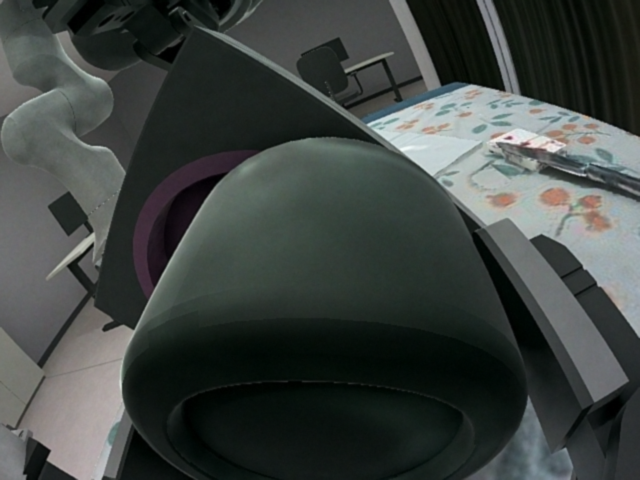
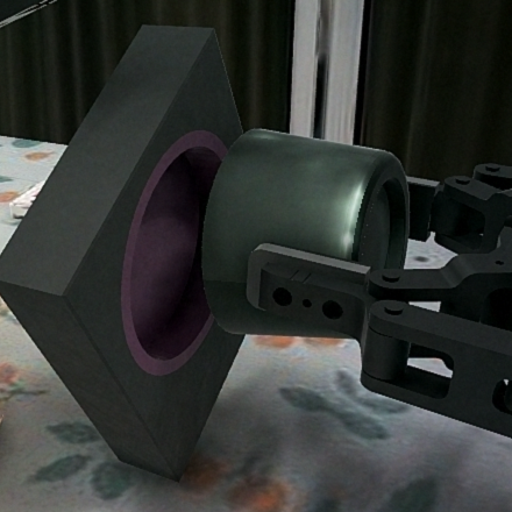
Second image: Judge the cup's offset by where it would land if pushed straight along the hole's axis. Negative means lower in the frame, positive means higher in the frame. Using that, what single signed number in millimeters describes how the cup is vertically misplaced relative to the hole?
+12.6 mm
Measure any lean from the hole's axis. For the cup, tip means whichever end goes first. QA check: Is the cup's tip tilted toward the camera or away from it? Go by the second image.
The tip is tilted 3° away from the camera.
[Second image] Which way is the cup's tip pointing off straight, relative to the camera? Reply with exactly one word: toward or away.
away
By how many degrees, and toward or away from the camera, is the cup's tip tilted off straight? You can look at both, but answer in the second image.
3 degrees, away from the camera.
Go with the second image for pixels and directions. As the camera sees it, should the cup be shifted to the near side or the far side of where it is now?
the near side
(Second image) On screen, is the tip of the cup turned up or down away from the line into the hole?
down
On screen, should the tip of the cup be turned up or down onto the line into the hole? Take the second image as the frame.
up
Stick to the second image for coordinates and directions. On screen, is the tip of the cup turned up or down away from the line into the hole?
down
